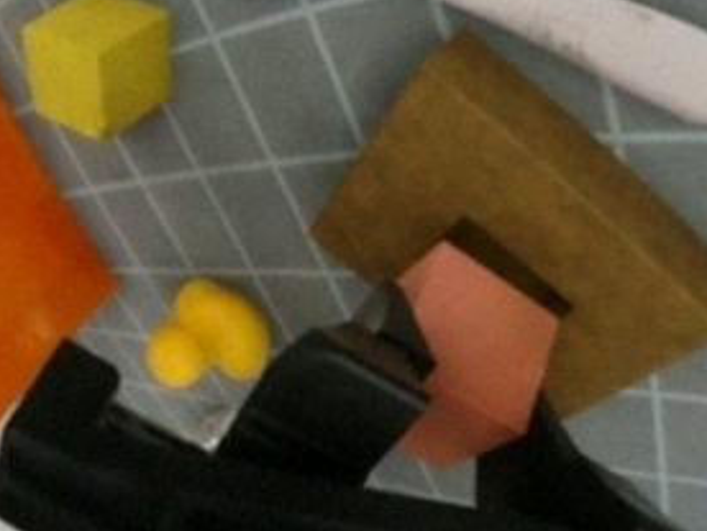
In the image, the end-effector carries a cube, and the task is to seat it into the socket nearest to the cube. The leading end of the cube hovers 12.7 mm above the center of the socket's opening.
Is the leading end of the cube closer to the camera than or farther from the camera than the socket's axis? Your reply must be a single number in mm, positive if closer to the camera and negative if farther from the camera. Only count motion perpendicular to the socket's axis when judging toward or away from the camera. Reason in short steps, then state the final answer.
Leading end at [463, 308], socket at [482, 294]
Gap along the axis ≈ 12.7 mm
Pushed straight in, it lands at [481, 277]
Its miss has a component of 14.2 px closer to the camera
Scale that way ≈ 2.51 px/mm
Offset = 14.2 / 2.51 = 5.7 mm
So: 5.7
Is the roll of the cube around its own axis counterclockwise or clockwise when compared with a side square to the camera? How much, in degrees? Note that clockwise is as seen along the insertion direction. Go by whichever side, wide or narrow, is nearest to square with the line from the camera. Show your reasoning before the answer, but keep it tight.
Across its leading end, its midline runs from [405, 271] to [517, 343]
Square to the camera, that would run from [397, 286] to [529, 331]
So it's rolled about 23° clockwise
So: 23° clockwise
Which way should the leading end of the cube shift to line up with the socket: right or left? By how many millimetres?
2.5 mm right
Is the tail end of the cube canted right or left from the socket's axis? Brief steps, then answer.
Leading end at [463, 308]
30 mm back along its center line: [430, 406]
If it were straight, that would be at [413, 393]
The difference has a component of 21.2 px right
At about 4.3 px/mm, that's 21.2 / 4.3 = 4.9 mm
Its tail end leans asin(4.9 / 30) = 9° that way, so its leading end points left
So: right
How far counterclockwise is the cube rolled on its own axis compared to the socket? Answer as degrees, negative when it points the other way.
-3
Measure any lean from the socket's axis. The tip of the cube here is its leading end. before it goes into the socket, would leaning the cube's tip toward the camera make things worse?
yes
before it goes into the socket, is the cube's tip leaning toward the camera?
yes
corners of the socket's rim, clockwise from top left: [463, 212], [577, 308], [498, 362], [397, 282]
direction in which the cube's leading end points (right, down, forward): [0.29, -0.79, 0.54]
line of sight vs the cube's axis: 53°
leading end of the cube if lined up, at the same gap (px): [464, 325]
